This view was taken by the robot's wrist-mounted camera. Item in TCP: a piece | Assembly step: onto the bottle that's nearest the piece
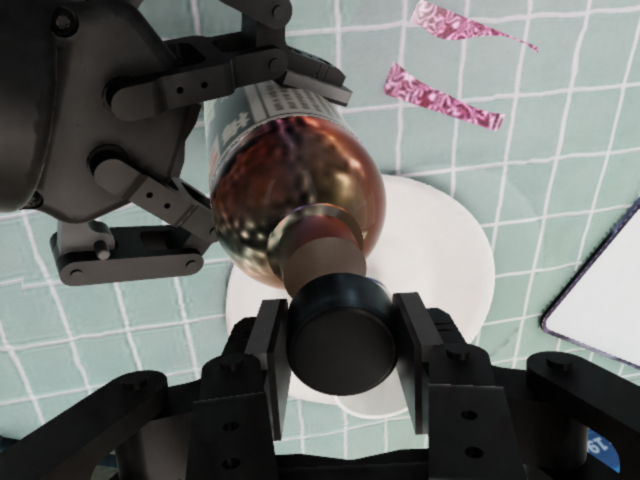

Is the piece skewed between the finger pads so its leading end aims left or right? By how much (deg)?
1° left
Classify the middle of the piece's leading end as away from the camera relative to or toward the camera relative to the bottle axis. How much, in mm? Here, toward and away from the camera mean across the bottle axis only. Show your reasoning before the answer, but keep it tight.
Leading end at (340, 318), bottle at (325, 274)
Gap along the axis ≈ 10.1 mm
Pushed straight on, it lands at (332, 298)
Its miss has a component of 25.0 px away from the camera
Scale that way ≈ 2.69 px/mm
Offset = 25.0 / 2.69 = 9.3 mm
=> 9.3 mm away
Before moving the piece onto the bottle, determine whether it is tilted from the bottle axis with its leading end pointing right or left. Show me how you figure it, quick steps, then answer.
Leading end at (340, 318)
10 mm back along its center line: (342, 339)
If it were straight, that would be at (349, 341)
The difference has a component of 5.8 px left
At about 3.69 px/mm, that's 5.8 / 3.69 = 1.6 mm
Its back end leans asin(1.6 / 10) = 9° that way, so its leading end points right
=> right
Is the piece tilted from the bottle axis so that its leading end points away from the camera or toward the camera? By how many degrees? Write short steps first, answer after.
Leading end at (340, 318)
10 mm back along its center line: (342, 339)
If it were straight, that would be at (349, 341)
The difference has a component of 3.6 px toward the camera
At about 2.76 px/mm, that's 3.6 / 2.76 = 1.3 mm
Its back end leans asin(1.3 / 10) = 7° that way, so its leading end points away from the camera
=> 7° away
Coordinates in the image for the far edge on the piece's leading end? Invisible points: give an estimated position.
(355, 359)
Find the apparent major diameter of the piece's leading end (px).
107
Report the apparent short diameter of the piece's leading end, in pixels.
89
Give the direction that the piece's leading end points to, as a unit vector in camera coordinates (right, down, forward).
[-0.01, -0.43, 0.90]
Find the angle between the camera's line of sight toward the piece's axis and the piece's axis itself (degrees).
34
